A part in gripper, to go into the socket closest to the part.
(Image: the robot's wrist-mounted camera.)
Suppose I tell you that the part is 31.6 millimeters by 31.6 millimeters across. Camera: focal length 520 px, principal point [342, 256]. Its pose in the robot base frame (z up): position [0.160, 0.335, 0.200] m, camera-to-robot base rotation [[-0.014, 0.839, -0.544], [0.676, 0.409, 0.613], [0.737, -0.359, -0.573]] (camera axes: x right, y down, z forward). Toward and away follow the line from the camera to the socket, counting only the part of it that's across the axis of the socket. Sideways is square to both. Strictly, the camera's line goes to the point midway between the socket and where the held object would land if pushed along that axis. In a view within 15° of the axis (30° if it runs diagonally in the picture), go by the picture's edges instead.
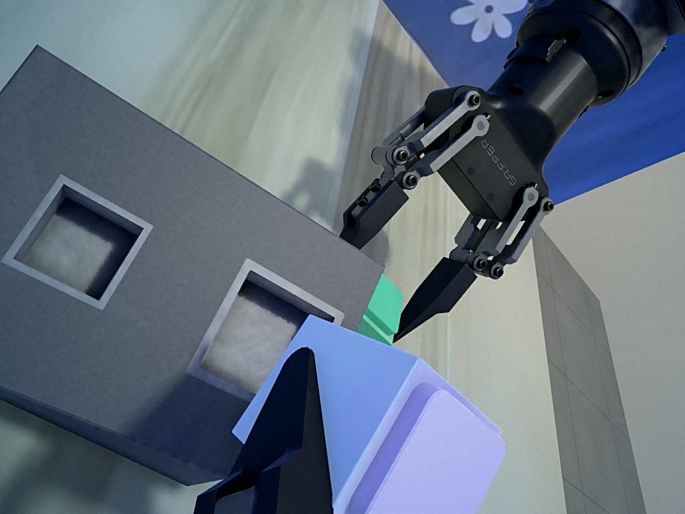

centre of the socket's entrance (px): [270, 341]
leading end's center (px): [316, 401]
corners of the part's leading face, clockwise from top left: [309, 313], [387, 375], [322, 483], [230, 431]
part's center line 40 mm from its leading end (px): [431, 475]
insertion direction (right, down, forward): [-0.44, 0.08, 0.89]
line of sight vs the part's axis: 38.3°
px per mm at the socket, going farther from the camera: 3.0
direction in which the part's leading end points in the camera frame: [-0.56, -0.11, 0.82]
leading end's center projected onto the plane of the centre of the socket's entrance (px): [268, 380]
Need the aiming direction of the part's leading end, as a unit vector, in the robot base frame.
[-0.53, 0.07, -0.84]
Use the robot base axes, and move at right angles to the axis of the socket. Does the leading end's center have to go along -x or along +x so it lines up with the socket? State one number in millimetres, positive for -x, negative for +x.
10.8
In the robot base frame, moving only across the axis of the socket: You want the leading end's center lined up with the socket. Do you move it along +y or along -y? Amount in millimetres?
-y, 3.6 mm
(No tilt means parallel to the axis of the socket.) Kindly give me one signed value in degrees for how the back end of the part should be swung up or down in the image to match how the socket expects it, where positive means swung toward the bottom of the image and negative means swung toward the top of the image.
-7.2°
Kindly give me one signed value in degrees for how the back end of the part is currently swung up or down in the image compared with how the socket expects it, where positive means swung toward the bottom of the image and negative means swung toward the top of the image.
+7.2°
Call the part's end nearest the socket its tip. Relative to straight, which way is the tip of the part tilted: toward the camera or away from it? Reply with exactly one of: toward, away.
toward
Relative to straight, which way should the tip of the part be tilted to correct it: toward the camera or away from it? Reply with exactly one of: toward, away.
away
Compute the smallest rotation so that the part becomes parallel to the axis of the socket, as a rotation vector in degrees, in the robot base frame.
[10, -6, -7]
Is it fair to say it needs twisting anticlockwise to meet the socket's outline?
Yes
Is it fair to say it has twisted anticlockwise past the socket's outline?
No
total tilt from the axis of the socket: 13.7°
